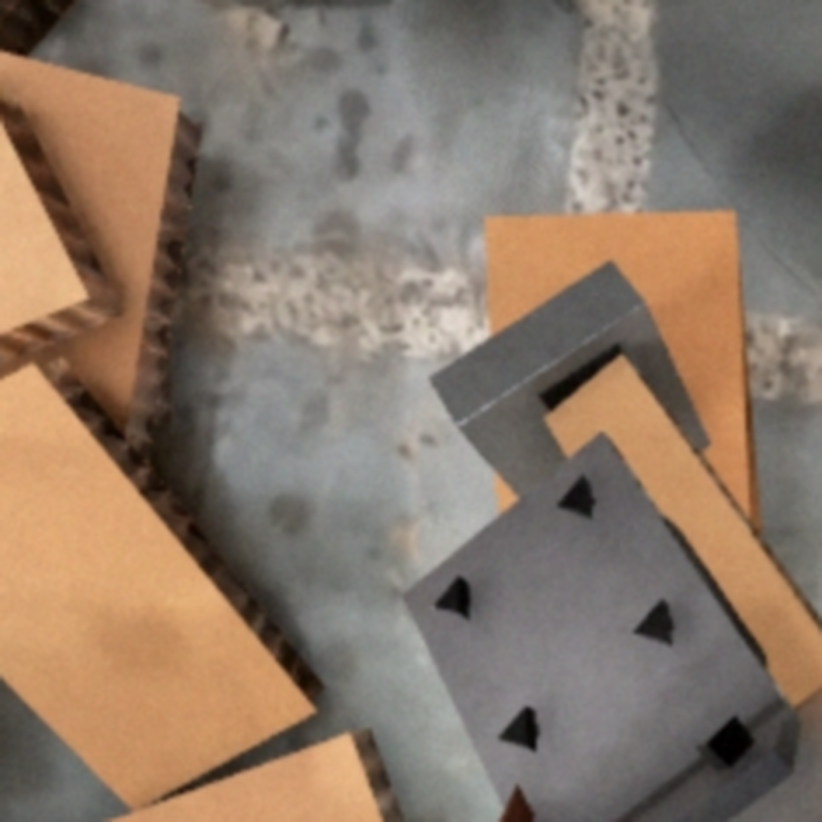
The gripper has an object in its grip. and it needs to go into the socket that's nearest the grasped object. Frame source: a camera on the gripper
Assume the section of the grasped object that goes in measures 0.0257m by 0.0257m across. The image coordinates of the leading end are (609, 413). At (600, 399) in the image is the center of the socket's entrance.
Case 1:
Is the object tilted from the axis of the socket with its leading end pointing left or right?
right
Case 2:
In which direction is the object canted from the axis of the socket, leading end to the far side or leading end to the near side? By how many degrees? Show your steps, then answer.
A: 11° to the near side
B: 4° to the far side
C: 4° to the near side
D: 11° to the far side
Leading end at (609, 413)
50 mm back along its center line: (691, 539)
If it were straight, that would be at (701, 542)
The difference has a component of 7.7 px to the near side
At about 2.4 px/mm, that's 7.7 / 2.4 = 3.2 mm
Its back end leans asin(3.2 / 50) = 4° that way, so its leading end points to the far side
Answer: B
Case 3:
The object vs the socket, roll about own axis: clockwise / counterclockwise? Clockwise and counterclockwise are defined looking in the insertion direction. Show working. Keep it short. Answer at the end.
Across its leading end, its midline runs from (572, 444) to (647, 382)
Matched to the socket, that would run from (568, 439) to (651, 387)
So it's rolled about 9° counterclockwise
Answer: counterclockwise
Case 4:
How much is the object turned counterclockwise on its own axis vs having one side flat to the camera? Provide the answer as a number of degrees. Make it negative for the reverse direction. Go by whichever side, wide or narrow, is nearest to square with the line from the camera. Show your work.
Across its leading end, its midline runs from (572, 444) to (647, 382)
Square to the camera, that would run from (568, 440) to (650, 387)
So it's rolled about 8° counterclockwise
Answer: 8
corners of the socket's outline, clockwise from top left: (536, 395), (624, 338), (657, 403), (578, 455)
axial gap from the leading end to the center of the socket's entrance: 5.8 mm
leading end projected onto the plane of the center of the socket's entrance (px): (600, 400)
